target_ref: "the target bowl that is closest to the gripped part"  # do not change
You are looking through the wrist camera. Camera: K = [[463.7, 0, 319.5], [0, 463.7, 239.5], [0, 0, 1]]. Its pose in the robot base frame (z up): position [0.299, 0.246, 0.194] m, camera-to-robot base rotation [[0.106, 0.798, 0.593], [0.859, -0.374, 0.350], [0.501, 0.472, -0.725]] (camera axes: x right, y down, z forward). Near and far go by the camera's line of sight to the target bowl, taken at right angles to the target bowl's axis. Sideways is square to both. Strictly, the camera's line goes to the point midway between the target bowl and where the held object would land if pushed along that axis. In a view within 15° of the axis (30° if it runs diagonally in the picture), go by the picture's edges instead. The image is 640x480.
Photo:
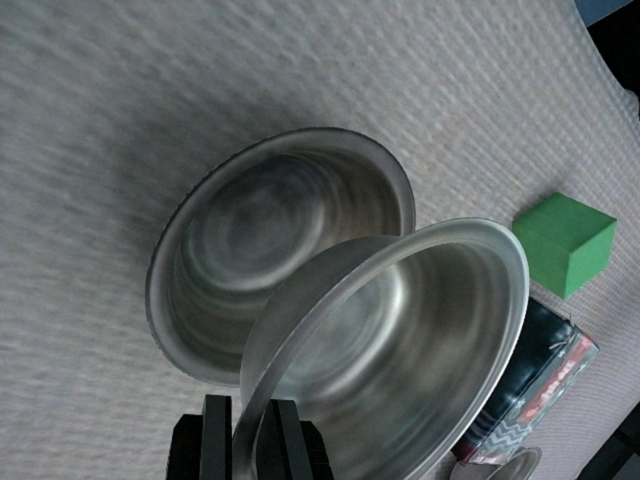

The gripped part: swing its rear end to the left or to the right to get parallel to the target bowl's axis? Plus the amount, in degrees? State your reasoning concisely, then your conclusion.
Leading end at x=328, y=324
30 mm back along its center line: x=375, y=369
If it were straight, that would be at x=370, y=373
The difference has a component of 6.8 px to the right
At about 2.74 px/mm, that's 6.8 / 2.74 = 2.5 mm
Its rear end leans asin(2.5 / 30) = 5° that way, so its leading end points to the left
Final answer: Left, 5°
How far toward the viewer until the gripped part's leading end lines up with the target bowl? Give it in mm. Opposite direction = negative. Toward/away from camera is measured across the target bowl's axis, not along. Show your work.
Leading end at x=328, y=324, target bowl at x=299, y=272
Gap along the axis ≈ 28.7 mm
Pushed straight in, it lands at x=296, y=286
Its miss has a component of 9.0 px away from the viewer
Scale that way ≈ 1.55 px/mm
Offset = 9.0 / 1.55 = 5.8 mm
Final answer: 5.8
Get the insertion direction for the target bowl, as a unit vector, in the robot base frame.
[0.00, 0.00, -1.00]
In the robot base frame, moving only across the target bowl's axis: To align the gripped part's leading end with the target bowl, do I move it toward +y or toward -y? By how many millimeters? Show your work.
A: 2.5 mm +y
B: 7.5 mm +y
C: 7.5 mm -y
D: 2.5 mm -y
Move to the right ≈ 5.2 mm, along [-0.39, 0.92, 0.00]
Move away from the viewer ≈ -5.8 mm, along [0.92, 0.39, 0.00]
y: 5.2 × 0.92 + -5.8 × 0.39 = 2.5 mm
Final answer: A
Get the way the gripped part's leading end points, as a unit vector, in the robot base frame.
[0.02, -0.08, -1.00]
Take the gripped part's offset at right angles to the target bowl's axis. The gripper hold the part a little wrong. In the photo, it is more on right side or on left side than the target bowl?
Left side
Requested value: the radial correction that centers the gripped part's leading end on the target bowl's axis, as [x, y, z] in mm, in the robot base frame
[-7.3, 2.5, 0.0]
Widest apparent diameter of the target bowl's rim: 268 px
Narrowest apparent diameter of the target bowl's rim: 194 px
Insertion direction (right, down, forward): [-0.50, -0.47, 0.73]
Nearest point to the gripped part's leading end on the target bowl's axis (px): x=332, y=309
